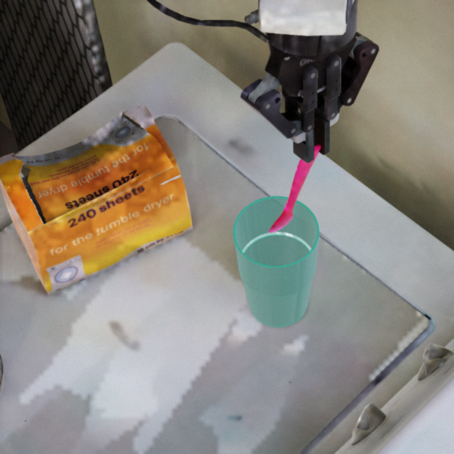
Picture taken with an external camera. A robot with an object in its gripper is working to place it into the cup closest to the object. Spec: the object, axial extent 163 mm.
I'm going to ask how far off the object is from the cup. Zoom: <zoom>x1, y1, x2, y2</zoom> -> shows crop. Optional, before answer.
<zoom>180, 170, 340, 330</zoom>
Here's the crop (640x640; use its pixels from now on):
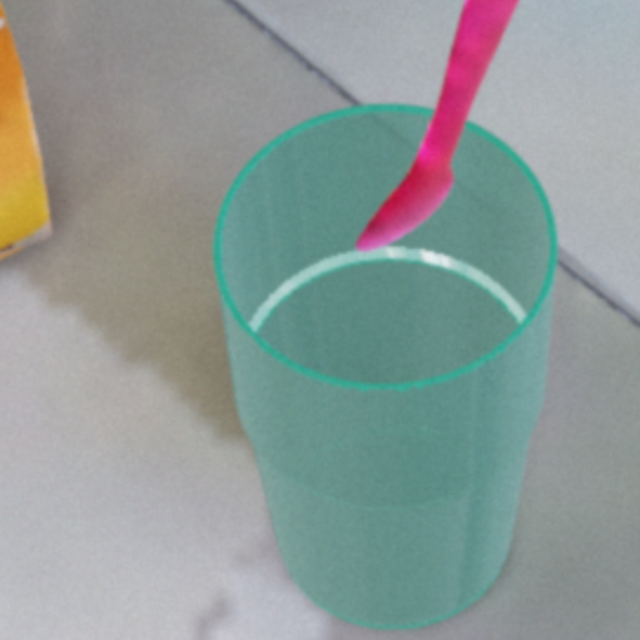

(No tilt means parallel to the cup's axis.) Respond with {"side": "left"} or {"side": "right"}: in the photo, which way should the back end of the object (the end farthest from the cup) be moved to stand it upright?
{"side": "left"}

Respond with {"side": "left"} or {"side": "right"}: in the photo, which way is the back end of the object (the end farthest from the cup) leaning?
{"side": "right"}

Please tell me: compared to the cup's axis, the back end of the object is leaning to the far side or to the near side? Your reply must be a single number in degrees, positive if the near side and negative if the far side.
+7
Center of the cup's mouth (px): (385, 243)
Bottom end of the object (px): (384, 241)
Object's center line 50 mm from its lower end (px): (427, 149)
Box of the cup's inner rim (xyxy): [220, 108, 550, 383]
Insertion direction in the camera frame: [0.06, 0.56, 0.83]
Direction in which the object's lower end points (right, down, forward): [-0.17, 0.44, 0.88]
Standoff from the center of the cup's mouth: 1.0 mm
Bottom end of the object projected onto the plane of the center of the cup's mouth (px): (384, 243)
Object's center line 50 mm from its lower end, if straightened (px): (380, 125)
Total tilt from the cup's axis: 15°
